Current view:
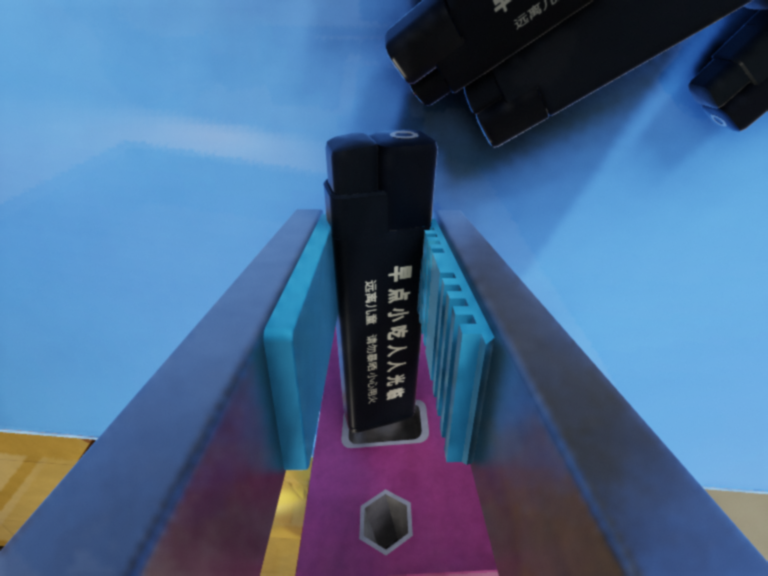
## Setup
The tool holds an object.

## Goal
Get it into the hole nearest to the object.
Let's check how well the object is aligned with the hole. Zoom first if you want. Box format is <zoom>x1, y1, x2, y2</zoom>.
<zoom>170, 230, 490, 550</zoom>
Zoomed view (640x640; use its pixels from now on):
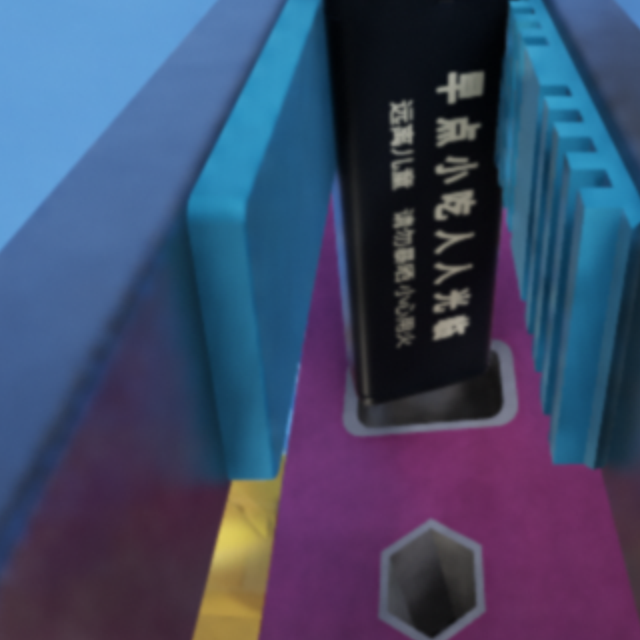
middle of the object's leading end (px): [417, 364]
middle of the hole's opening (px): [429, 385]
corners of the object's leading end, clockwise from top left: [344, 350], [469, 320], [493, 377], [359, 413]
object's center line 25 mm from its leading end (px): [417, 244]
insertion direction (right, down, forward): [0.13, 0.79, 0.59]
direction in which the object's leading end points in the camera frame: [-0.01, 0.81, 0.58]
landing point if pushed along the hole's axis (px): [419, 370]
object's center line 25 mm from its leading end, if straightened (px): [391, 249]
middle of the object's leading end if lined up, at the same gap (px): [428, 379]

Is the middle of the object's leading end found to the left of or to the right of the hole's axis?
left

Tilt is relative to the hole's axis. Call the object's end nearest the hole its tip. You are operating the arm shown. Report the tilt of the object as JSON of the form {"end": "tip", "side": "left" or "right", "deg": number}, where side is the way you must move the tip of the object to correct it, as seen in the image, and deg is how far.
{"end": "tip", "side": "right", "deg": 8}

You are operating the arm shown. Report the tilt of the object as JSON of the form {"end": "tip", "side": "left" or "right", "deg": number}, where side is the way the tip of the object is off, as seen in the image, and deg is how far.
{"end": "tip", "side": "left", "deg": 8}

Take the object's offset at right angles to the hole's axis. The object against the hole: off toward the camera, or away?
away

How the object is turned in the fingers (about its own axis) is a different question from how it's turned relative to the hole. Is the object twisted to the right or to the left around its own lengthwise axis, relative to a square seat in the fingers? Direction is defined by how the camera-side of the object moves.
right

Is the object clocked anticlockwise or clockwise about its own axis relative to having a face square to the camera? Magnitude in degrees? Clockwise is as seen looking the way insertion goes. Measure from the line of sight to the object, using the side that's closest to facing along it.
16° anticlockwise

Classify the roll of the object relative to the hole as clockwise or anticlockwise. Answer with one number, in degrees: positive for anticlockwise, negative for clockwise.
16

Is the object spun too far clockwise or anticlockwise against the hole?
anticlockwise
